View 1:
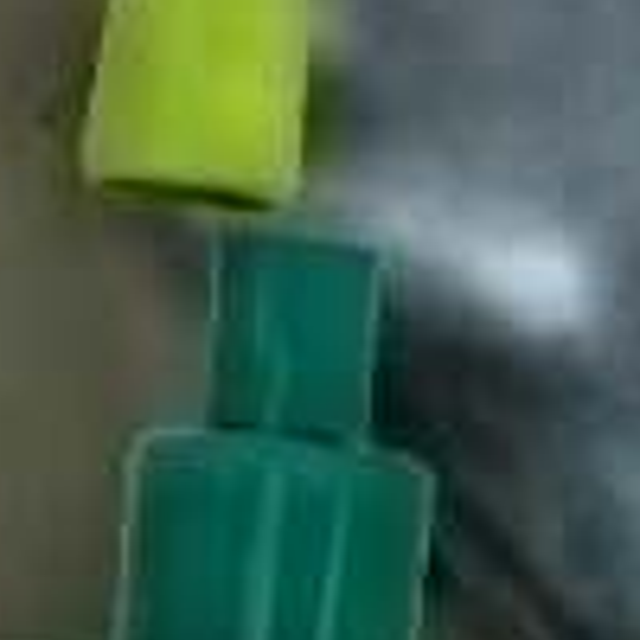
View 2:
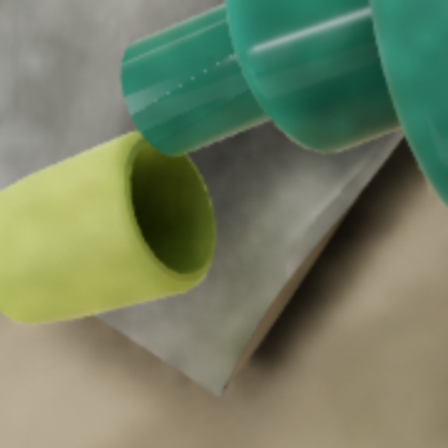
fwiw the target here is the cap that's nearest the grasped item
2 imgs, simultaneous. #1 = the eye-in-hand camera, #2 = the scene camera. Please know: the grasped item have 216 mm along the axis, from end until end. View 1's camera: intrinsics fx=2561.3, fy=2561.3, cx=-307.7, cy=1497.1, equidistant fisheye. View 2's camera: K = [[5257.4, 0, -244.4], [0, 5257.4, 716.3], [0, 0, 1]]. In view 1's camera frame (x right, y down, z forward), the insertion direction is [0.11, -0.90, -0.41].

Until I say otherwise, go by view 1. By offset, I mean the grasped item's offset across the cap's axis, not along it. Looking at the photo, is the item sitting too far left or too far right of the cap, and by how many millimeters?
Too far right, 6 mm
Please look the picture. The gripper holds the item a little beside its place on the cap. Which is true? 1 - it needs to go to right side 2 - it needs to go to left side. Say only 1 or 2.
2
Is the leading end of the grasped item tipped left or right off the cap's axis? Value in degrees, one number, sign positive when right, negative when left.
-4
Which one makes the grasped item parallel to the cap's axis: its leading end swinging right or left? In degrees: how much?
right, 4 degrees
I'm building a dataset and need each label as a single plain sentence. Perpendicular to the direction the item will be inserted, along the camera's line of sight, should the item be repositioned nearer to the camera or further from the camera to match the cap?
It should be repositioned further from the camera.
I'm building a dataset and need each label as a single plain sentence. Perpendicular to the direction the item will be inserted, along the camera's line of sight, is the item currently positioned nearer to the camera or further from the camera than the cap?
It is positioned nearer to the camera.
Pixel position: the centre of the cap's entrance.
(186, 193)
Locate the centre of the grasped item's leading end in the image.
(298, 245)
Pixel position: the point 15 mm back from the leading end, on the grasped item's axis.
(276, 520)
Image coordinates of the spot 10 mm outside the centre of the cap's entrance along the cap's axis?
(163, 369)
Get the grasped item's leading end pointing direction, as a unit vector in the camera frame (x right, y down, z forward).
[0.05, -0.91, -0.40]
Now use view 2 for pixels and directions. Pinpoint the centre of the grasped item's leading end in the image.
(157, 98)
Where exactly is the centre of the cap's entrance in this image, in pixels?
(171, 208)
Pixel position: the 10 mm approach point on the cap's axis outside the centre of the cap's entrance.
(287, 170)
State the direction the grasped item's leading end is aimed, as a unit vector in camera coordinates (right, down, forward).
[-0.75, 0.26, 0.61]
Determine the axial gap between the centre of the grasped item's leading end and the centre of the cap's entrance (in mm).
2 mm
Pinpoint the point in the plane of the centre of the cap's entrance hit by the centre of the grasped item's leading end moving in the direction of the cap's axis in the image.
(131, 107)
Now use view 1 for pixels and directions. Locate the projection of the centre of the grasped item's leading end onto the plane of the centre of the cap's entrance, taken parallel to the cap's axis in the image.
(303, 203)
